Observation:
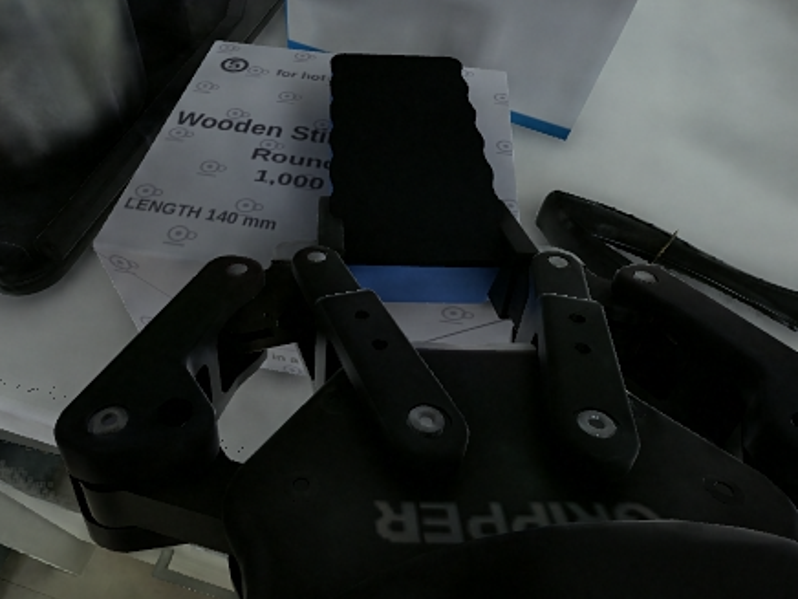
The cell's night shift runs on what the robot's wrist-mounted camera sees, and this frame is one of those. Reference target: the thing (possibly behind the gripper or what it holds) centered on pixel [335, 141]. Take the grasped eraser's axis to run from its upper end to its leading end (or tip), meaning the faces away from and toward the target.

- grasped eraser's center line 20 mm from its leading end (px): (406, 142)
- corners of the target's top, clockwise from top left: (215, 37), (507, 69), (531, 312), (86, 247)
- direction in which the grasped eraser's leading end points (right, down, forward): [-0.03, 0.62, 0.79]
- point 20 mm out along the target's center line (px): (336, 98)
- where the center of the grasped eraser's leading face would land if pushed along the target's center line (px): (397, 190)
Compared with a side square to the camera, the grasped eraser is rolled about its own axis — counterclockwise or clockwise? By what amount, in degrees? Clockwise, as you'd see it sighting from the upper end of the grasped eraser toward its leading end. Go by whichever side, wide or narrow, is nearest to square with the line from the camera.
counterclockwise, 11°
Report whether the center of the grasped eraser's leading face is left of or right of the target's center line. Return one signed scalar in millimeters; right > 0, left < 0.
+26
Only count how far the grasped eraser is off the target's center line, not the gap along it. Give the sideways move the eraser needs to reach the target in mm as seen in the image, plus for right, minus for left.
-26 mm
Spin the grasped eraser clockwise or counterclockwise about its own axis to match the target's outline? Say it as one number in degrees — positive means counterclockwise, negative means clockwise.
-9
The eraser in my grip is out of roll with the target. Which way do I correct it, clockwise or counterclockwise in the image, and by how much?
Clockwise, by 9°.
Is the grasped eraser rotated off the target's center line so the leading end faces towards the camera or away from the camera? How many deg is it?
away, 1°
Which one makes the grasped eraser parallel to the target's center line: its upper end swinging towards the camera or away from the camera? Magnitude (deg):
away, 1°
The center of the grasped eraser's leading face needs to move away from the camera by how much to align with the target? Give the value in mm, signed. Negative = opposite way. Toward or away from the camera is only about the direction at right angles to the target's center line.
+25
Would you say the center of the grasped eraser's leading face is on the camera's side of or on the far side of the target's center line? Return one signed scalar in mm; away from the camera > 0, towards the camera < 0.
-25
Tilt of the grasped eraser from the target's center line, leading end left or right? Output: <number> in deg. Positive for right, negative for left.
0
